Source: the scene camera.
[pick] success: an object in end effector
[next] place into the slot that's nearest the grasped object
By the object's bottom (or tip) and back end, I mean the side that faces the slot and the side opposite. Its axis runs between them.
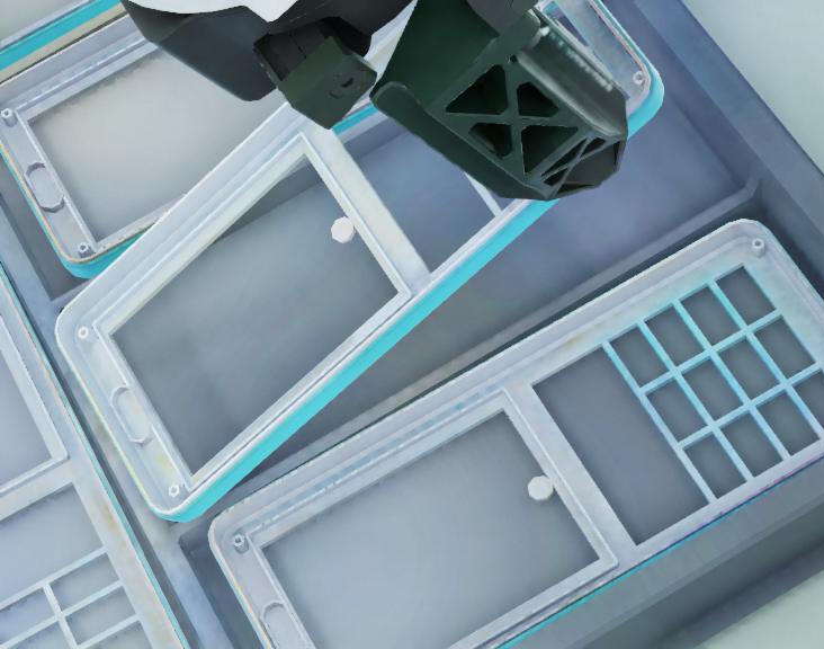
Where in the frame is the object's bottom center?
[354, 223]
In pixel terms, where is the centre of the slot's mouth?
[395, 246]
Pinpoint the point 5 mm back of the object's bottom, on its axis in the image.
[341, 215]
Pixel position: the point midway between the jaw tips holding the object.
[523, 71]
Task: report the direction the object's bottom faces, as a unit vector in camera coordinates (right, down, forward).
[0.47, 0.24, 0.85]
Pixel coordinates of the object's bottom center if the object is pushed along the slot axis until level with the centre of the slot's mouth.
[380, 290]
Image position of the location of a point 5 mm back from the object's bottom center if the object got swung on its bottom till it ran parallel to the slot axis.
[349, 209]
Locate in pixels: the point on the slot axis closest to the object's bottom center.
[371, 177]
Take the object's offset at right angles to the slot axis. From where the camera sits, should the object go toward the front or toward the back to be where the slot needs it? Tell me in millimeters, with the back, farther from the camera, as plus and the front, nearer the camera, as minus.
+9 mm
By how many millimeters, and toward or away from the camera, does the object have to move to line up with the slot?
9 mm away from the camera.
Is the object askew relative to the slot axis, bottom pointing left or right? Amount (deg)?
22 degrees right
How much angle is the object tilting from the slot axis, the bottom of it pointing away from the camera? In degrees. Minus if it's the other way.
5
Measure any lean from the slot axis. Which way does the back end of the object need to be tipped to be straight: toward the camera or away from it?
The back end needs to be tipped away from the camera.
